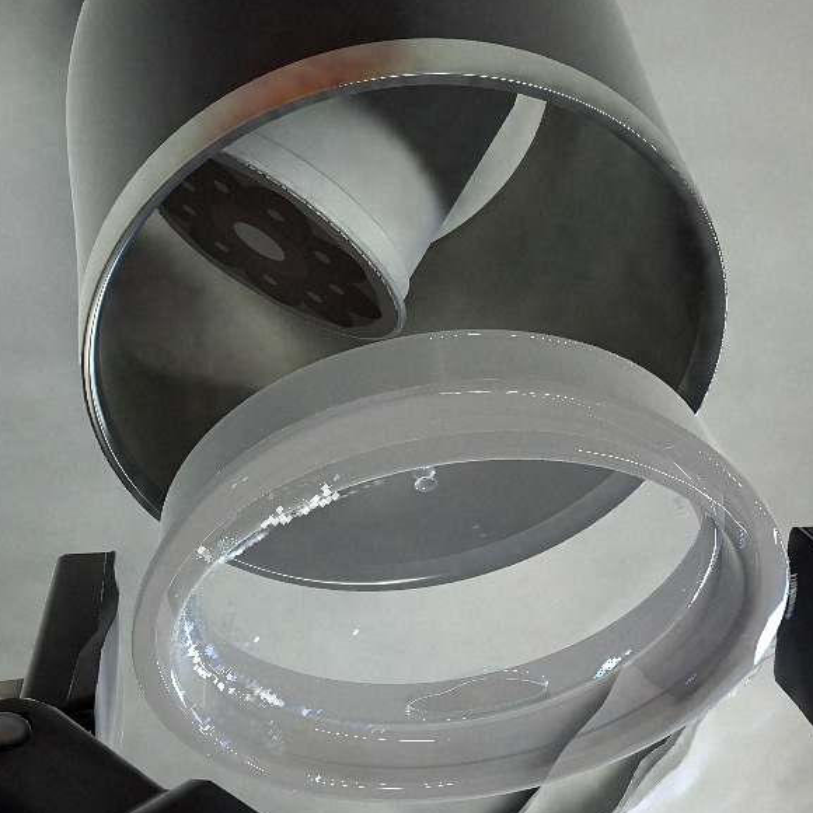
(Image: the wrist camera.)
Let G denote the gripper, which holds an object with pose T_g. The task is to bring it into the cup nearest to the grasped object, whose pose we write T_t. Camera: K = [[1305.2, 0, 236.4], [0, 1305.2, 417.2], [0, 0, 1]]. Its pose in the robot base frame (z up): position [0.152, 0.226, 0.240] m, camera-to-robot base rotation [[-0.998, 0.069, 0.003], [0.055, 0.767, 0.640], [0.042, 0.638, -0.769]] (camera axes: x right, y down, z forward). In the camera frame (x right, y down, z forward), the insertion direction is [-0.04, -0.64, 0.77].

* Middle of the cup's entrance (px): (402, 372)
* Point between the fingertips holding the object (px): (432, 576)
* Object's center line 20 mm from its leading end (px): (462, 665)
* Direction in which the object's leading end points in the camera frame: [-0.04, -0.71, 0.70]
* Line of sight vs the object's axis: 52°
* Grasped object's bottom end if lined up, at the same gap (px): (409, 402)
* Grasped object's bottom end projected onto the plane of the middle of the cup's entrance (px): (430, 503)
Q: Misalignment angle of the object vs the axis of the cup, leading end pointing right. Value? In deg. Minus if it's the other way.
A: 1
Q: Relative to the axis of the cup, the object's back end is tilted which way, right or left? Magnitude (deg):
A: Left, 1°
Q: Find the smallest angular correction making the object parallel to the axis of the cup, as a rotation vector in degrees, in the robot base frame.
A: [6, 0, 0]
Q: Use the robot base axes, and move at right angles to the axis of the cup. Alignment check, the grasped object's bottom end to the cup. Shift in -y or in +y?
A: -y
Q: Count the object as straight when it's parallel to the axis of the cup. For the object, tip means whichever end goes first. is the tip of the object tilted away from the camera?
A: no
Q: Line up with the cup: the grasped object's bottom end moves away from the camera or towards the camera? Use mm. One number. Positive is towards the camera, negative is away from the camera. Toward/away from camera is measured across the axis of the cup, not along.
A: 23
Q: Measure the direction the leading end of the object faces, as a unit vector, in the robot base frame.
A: [0.00, -0.10, -0.99]
